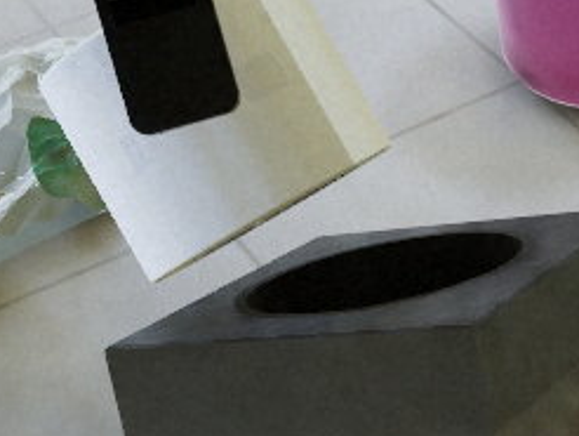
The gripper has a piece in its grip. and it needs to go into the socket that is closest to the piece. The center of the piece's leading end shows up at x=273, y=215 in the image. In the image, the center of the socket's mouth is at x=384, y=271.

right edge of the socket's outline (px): x=522, y=241
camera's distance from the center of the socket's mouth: 37.6 cm
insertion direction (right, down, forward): [0.21, 0.96, 0.17]
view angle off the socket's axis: 78°
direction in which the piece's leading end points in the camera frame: [0.50, 0.87, 0.00]
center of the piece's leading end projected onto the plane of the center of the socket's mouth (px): x=289, y=291
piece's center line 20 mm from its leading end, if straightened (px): x=252, y=123
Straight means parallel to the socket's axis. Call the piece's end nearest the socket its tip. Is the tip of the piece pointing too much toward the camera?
Yes
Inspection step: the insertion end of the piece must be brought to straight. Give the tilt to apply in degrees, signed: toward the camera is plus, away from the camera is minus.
-10°
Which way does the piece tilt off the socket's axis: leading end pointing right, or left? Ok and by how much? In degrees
right, 18°
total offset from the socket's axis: 20.4 mm
